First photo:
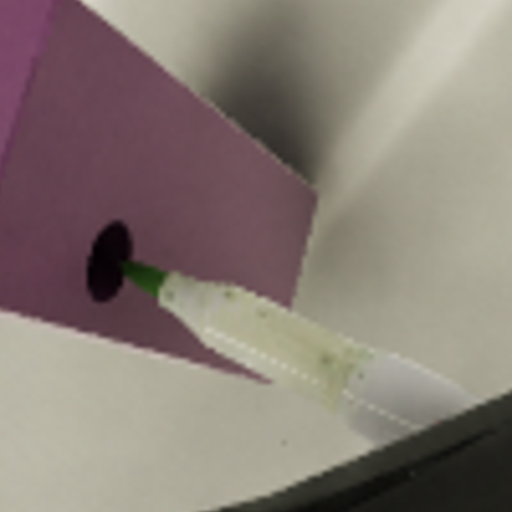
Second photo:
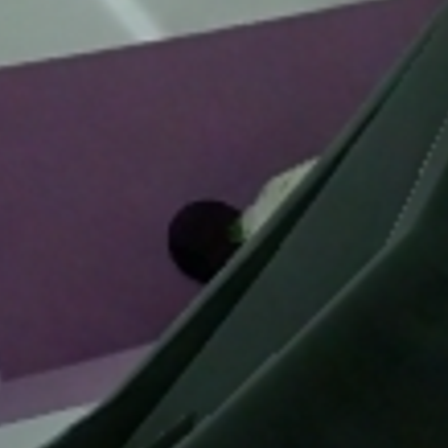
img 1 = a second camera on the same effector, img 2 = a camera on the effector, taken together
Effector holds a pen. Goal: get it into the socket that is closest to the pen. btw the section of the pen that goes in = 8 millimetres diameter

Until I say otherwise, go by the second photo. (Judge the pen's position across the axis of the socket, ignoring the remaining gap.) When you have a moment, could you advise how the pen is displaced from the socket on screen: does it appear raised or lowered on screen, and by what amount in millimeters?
Raised, 1.0 mm
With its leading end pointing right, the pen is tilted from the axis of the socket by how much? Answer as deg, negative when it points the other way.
-6
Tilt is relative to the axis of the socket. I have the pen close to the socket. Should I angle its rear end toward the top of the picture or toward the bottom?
Top
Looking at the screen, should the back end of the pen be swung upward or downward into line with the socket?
upward
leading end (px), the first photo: (122, 265)
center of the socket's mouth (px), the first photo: (109, 262)
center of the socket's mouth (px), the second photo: (213, 242)
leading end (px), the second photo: (233, 234)
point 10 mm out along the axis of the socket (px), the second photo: (239, 210)
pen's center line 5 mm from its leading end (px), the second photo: (251, 228)
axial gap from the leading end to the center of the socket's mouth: 0.6 mm
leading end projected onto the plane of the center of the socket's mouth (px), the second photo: (232, 236)
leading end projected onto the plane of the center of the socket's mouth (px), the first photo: (118, 264)
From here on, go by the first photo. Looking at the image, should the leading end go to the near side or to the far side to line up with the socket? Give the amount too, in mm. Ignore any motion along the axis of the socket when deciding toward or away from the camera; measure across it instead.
near side, 2.4 mm
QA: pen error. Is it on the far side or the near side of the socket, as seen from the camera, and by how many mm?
Far side, 2.4 mm
